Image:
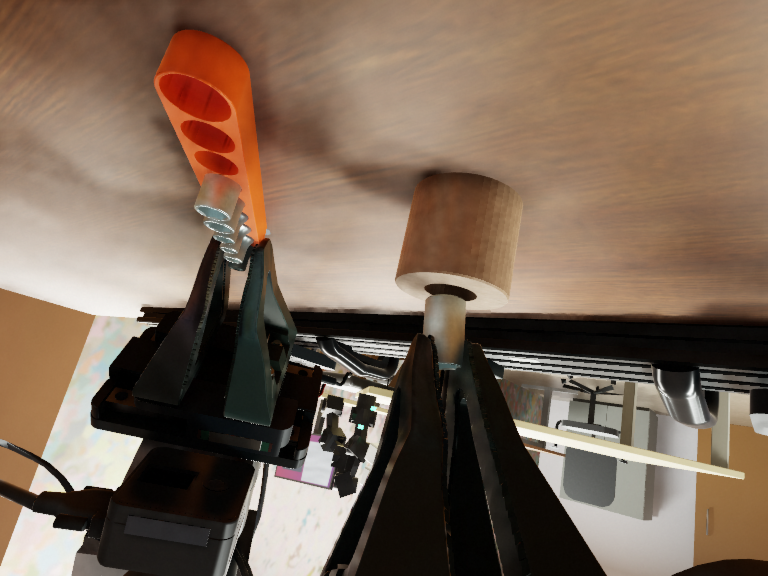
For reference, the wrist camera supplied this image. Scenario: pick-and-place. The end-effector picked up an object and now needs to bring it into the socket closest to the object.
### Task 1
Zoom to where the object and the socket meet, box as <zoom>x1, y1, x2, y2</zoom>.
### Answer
<zoom>360, 250, 490, 380</zoom>
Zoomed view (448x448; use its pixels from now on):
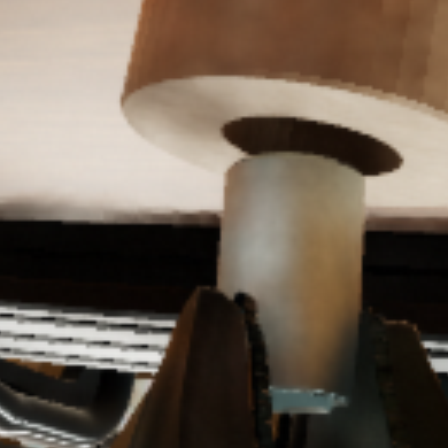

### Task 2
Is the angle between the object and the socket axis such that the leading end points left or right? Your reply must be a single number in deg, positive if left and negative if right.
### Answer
7

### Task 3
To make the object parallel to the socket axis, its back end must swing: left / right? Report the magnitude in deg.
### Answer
7° left

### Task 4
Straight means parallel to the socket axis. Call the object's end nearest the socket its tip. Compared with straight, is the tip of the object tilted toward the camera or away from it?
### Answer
The tip is tilted 2° away from the camera.

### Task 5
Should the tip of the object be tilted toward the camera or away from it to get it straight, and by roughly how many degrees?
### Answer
Toward the camera, 2°

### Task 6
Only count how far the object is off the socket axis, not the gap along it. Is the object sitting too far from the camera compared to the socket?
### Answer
Yes

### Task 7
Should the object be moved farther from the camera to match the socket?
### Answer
No

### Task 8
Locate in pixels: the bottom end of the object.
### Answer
[295, 173]

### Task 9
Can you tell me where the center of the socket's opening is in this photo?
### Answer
[311, 147]

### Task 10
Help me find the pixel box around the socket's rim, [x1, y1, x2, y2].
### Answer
[221, 115, 403, 177]

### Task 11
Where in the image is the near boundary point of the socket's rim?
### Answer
[316, 120]

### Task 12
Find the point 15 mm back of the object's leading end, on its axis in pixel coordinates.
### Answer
[285, 338]

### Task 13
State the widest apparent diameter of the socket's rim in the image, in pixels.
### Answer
184

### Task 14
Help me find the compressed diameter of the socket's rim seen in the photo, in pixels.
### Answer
52

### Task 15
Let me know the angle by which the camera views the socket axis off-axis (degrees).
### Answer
73

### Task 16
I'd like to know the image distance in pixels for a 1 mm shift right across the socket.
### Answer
11.4

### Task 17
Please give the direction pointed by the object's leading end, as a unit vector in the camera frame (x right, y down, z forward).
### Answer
[0.10, -0.94, 0.32]

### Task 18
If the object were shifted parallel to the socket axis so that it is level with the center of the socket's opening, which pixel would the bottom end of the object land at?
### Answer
[299, 152]

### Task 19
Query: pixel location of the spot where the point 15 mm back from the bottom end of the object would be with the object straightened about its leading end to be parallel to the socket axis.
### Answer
[264, 336]

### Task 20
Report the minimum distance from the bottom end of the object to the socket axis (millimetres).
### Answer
2
